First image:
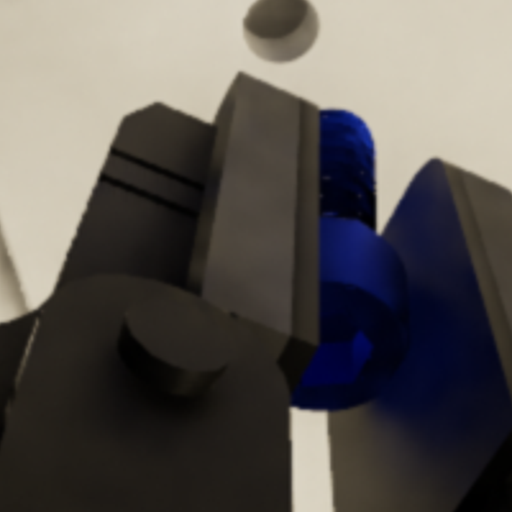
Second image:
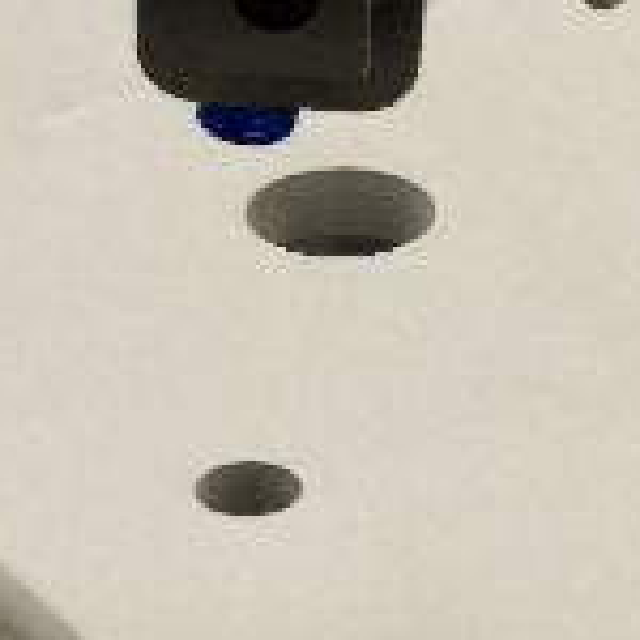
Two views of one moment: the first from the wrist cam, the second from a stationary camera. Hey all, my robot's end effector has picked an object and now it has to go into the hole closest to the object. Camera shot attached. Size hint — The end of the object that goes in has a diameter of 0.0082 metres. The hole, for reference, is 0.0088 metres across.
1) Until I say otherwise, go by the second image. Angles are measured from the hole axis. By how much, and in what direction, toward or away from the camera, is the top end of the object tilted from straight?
7° toward the camera
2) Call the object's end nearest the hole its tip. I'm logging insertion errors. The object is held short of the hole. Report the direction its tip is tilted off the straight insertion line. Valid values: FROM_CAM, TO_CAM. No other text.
FROM_CAM
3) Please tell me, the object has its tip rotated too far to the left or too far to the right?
Too far to the left.
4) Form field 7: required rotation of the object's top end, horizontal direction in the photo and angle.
Left, 10°
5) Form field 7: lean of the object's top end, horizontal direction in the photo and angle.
Right, 10°
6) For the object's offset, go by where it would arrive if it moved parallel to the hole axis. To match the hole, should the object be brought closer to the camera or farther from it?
Closer
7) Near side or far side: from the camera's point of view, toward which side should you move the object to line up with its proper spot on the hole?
Near side
